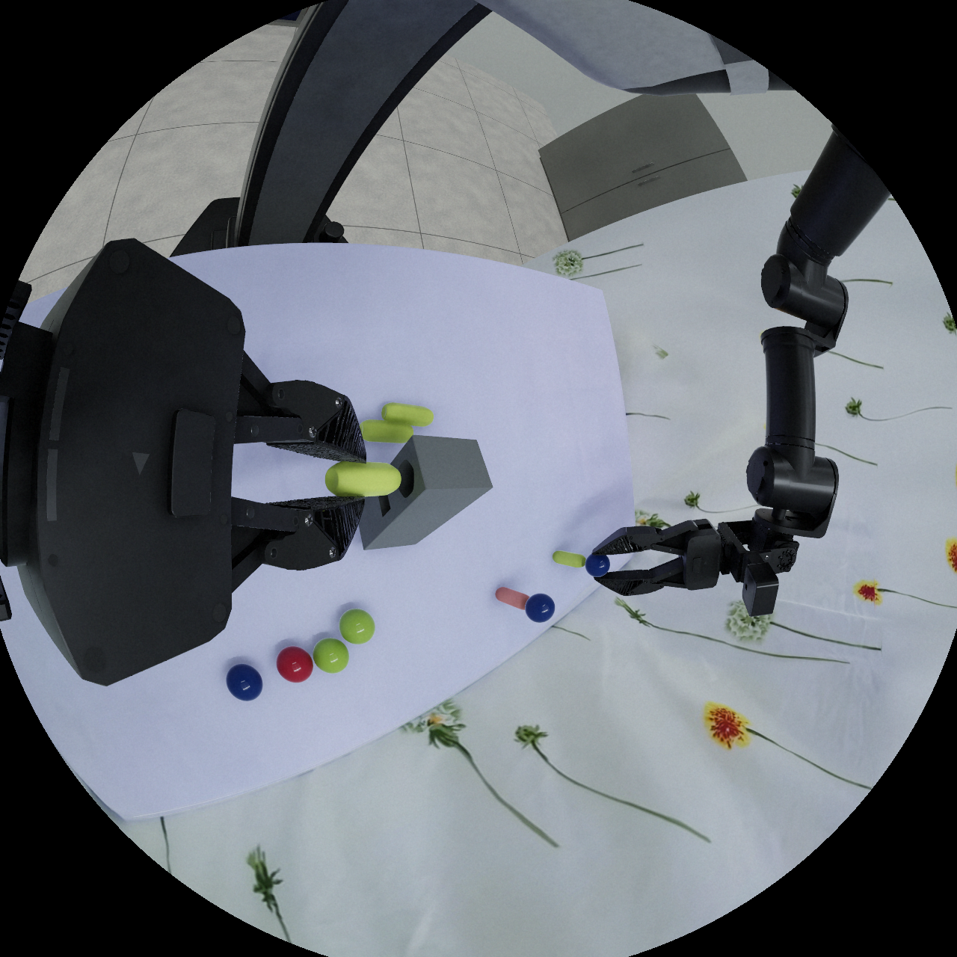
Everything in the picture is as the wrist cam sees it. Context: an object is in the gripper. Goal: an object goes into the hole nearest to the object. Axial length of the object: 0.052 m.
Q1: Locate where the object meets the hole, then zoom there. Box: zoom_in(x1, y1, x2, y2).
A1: zoom_in(280, 380, 430, 530)
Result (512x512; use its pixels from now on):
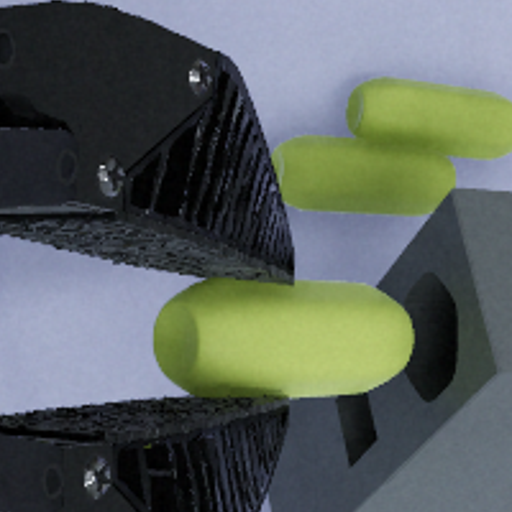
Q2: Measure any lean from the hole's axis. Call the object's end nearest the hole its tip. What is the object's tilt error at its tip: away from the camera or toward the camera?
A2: The tip is off by 23° away from the camera.
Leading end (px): (388, 337)
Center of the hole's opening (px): (428, 336)
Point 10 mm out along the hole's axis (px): (382, 337)
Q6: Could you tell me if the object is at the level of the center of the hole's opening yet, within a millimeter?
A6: No
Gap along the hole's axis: 8.5 mm
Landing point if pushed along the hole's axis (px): (427, 337)
